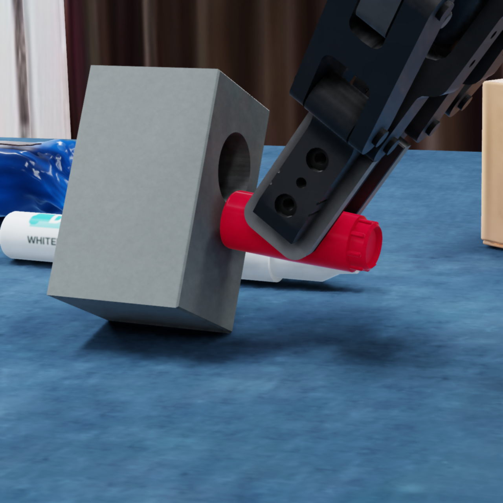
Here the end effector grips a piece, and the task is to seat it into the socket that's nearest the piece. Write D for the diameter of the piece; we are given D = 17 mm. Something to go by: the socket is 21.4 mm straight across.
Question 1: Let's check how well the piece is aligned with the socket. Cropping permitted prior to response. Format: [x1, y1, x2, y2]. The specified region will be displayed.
[50, 110, 350, 410]
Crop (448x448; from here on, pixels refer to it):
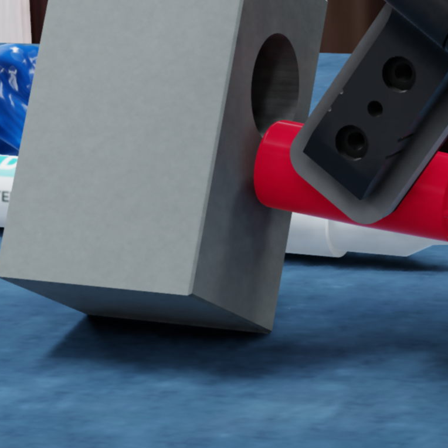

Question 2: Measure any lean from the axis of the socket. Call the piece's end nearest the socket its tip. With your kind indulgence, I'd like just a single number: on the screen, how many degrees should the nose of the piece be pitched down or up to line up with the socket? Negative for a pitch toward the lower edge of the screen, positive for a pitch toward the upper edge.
-6°

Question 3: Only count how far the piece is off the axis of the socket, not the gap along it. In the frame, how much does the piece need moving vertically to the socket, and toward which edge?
14 mm, toward the top edge

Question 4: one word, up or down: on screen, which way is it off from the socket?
down

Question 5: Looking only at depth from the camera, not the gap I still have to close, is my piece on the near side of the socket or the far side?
It's on the near side.

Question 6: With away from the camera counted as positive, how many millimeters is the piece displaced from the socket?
-5 mm
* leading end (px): [273, 162]
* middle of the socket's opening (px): [275, 88]
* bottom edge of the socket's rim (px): [272, 143]
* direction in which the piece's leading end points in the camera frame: [-0.89, -0.19, 0.41]
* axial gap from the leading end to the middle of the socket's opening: 3 mm
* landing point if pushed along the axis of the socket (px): [259, 161]
